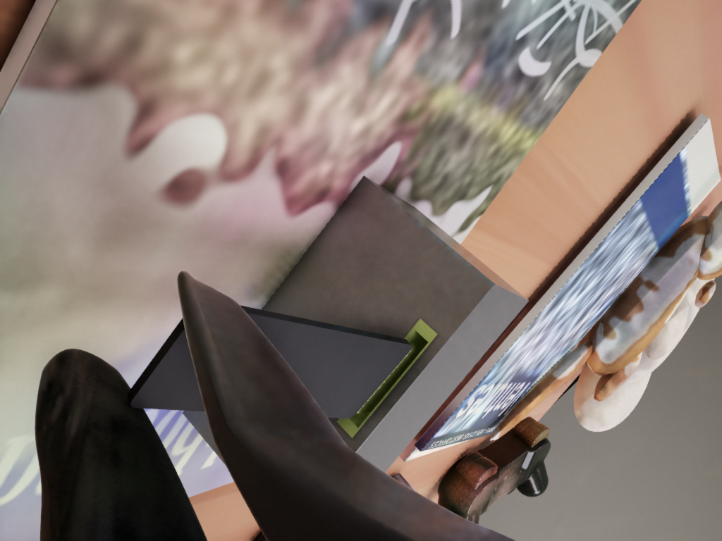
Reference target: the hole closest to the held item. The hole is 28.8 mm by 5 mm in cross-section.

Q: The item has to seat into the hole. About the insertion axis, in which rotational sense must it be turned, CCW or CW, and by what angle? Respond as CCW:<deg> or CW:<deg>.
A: CCW:4
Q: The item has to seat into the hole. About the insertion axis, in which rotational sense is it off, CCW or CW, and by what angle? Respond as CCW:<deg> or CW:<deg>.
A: CW:4
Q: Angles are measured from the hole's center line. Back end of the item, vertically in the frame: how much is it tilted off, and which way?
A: 4°, up
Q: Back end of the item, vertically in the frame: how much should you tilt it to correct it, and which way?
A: 4°, down
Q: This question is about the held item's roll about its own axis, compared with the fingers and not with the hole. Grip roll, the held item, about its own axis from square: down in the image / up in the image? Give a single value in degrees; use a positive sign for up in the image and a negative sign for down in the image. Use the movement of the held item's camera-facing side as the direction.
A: 1
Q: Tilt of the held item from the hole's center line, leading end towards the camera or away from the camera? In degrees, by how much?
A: Towards, 13 deg
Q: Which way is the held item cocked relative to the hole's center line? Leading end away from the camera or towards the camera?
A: Towards
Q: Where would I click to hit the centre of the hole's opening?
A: (385, 378)
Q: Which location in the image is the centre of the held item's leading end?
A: (381, 379)
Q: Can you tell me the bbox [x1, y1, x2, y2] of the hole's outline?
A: [345, 329, 428, 427]
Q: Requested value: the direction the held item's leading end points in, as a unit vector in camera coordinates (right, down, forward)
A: [0.61, 0.19, 0.77]
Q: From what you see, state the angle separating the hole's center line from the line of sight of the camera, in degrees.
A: 23 deg
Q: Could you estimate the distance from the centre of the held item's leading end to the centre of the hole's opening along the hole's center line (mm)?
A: 2.7 mm
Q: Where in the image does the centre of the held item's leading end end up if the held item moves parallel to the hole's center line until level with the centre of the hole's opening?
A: (385, 379)
